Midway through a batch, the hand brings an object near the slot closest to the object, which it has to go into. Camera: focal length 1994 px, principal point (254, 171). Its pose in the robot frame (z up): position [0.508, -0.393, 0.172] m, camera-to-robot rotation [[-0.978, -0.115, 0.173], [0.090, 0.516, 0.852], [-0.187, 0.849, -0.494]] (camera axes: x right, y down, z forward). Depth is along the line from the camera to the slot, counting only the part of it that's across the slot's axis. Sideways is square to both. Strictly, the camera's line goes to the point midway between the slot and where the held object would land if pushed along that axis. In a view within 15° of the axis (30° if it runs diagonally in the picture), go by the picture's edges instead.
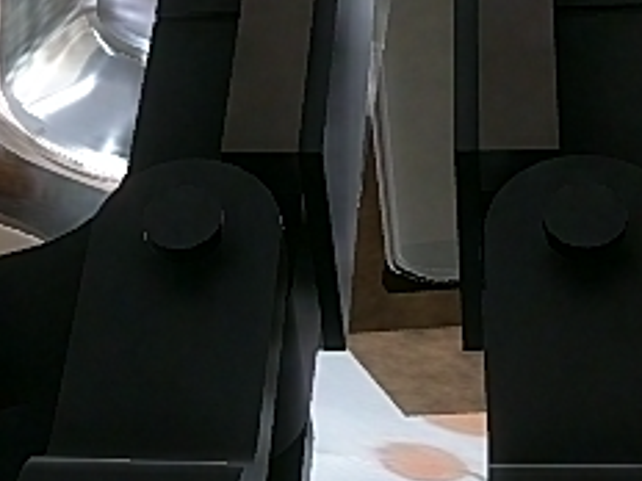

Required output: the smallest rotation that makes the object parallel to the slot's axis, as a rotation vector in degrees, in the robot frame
[1, 0, 19]
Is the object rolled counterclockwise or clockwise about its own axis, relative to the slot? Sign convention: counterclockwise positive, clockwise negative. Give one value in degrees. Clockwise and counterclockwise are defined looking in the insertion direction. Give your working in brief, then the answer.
Across its leading end, its midline runs from (403, 277) to (475, 280)
Matched to the slot, that would run from (403, 276) to (475, 282)
So it's rolled about 3° counterclockwise
Answer: 3
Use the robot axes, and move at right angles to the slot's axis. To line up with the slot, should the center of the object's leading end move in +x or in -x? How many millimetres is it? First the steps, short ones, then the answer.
Move right ≈ 1.6 mm, along [-0.73, -0.27, -0.63]
Move away from the camera ≈ 3.1 mm, along [0.59, 0.22, -0.78]
x: 1.6 × -0.73 + 3.1 × 0.59 = 0.7 mm
Answer: +x, 0.7 mm
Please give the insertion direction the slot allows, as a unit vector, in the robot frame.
[-0.35, 0.94, 0.00]
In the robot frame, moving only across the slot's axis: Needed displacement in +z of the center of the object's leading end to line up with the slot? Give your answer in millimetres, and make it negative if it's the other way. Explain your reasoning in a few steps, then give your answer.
Move right ≈ 1.6 mm, along [-0.73, -0.27, -0.63]
Move away from the camera ≈ 3.1 mm, along [0.59, 0.22, -0.78]
z: 1.6 × -0.63 + 3.1 × -0.78 = -3.4 mm
Answer: -3.4
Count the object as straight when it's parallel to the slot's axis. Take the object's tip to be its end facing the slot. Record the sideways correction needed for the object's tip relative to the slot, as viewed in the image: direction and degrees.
Right, 14°
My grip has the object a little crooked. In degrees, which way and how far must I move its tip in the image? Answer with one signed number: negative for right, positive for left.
-14°
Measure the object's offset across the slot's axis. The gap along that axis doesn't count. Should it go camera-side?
No.
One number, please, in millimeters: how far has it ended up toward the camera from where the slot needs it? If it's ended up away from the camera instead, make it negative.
+3.1 mm
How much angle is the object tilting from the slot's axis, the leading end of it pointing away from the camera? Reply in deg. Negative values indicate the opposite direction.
14
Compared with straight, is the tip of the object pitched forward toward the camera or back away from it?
The tip is pitched back away from the camera.
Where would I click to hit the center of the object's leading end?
(439, 279)
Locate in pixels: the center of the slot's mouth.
(446, 264)
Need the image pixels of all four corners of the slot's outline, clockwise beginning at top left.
(386, 245), (514, 233), (509, 284), (379, 294)
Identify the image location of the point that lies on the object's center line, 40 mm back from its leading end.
(425, 81)
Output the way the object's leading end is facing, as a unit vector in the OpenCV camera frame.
[0.11, 0.50, 0.86]
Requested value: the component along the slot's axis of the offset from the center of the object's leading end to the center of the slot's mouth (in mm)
2.7 mm
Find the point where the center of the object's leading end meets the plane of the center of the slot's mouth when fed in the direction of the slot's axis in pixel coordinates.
(448, 291)
